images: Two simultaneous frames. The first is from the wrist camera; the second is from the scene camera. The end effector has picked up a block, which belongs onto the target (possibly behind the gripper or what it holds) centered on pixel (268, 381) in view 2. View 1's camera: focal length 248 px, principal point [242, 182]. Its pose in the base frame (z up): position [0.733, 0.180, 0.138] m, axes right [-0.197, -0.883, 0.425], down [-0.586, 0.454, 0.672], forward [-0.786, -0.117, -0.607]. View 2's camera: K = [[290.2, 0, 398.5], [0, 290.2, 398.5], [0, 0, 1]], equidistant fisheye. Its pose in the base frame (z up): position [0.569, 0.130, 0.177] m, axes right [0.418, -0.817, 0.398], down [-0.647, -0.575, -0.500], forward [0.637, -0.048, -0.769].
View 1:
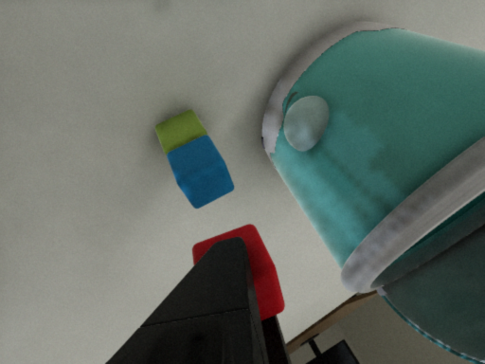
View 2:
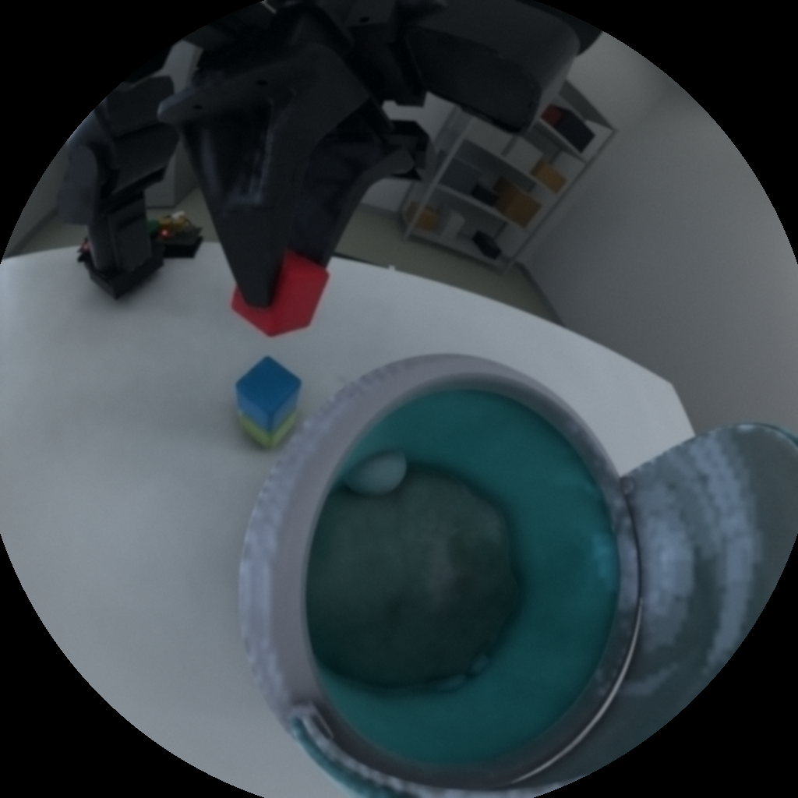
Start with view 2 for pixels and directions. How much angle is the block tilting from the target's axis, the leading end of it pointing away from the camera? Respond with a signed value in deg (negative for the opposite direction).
-20
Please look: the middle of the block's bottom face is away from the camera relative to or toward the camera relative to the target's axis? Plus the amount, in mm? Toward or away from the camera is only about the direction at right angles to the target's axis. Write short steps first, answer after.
View 2: leading end at [269, 319], target at [268, 381]
View 1: leading end at [229, 252], target at [209, 188]
Let g be the gap along the axis, d the offset away from view 2's camera, and s the offset to the right in view 2
s ≈ -2.1 mm
In view 2 it looks 24.8 mm out along the axis: 0.55 g + 0.83 d + 0.01 s = 24.8
In view 1 it looks 28.0 mm out along the axis: 0.77 g - 0.49 d - 0.41 s = 28.0
Solving: g = 38.2 mm, d = 4.6 mm
Answer: away, 4.6 mm
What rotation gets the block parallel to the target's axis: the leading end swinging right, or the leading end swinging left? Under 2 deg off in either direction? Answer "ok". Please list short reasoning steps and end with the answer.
Leading end at [269, 319]
20 mm back along its center line: [284, 273]
If it were straight, that would be at [274, 279]
The difference has a component of 9.0 px right
At about 2.67 px/mm, that's 9.0 / 2.67 = 3.4 mm
Its back end leans asin(3.4 / 20) = 10° that way, so its leading end points left
Answer: right
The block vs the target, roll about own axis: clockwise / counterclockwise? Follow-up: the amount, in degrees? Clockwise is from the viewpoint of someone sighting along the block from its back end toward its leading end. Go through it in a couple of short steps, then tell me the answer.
Across its leading end, its midline runs from [250, 305] to [291, 334]
Matched to the target, that would run from [247, 305] to [293, 333]
So it's rolled about 6° clockwise
Answer: clockwise, 6 deg
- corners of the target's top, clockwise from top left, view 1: [178, 185], [224, 162], [235, 190], [196, 211]
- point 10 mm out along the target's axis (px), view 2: [269, 369]
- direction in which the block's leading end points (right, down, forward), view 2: [-0.46, 0.74, 0.49]
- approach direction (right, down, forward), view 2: [-0.40, 0.50, 0.77]
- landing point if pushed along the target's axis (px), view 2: [265, 373]
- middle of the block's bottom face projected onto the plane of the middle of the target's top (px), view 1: [200, 189]
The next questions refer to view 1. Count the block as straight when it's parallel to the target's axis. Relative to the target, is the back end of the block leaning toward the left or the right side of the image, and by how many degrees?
Toward the left side, 5 degrees
